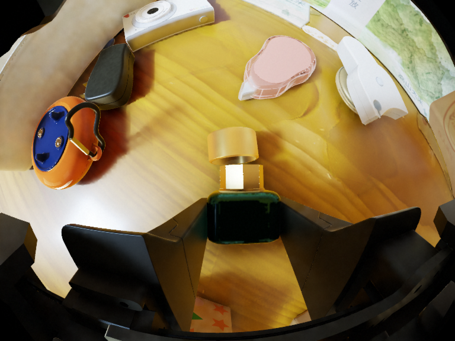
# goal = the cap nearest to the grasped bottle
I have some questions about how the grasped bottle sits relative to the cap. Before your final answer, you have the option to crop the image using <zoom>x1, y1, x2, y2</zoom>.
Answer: <zoom>190, 120, 320, 250</zoom>
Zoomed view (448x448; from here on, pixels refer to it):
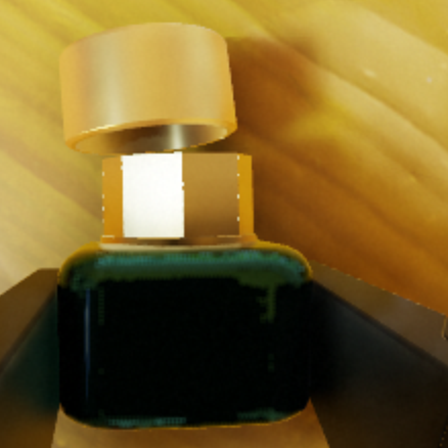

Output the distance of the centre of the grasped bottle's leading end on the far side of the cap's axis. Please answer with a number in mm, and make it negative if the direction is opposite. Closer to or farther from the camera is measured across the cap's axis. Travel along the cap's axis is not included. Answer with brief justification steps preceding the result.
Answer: Leading end at (177, 155), cap at (151, 140)
Gap along the axis ≈ 3.7 mm
Pushed straight in, it lands at (175, 134)
Its miss has a component of 3.4 px closer to the camera
Scale that way ≈ 0.99 px/mm
Offset = 3.4 / 0.99 = 3.4 mm
Final answer: -3.4

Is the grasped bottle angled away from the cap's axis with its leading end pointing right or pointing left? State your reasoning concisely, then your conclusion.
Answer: Leading end at (177, 155)
30 mm back along its center line: (178, 330)
If it were straight, that would be at (194, 331)
The difference has a component of 15.0 px left
At about 5.88 px/mm, that's 15.0 / 5.88 = 2.6 mm
Its back end leans asin(2.6 / 30) = 5° that way, so its leading end points right
Final answer: right

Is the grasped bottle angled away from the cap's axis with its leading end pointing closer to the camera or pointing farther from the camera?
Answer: closer

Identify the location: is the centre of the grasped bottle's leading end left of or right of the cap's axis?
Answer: right

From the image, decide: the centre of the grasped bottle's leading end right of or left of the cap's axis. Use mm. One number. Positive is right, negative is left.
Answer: +4.2

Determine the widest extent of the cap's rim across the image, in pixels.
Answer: 151

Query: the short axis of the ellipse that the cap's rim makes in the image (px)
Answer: 26

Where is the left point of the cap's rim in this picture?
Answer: (75, 148)

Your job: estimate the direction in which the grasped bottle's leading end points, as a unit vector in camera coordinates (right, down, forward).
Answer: [-0.01, -1.00, 0.06]

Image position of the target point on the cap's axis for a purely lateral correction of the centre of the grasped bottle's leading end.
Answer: (153, 160)
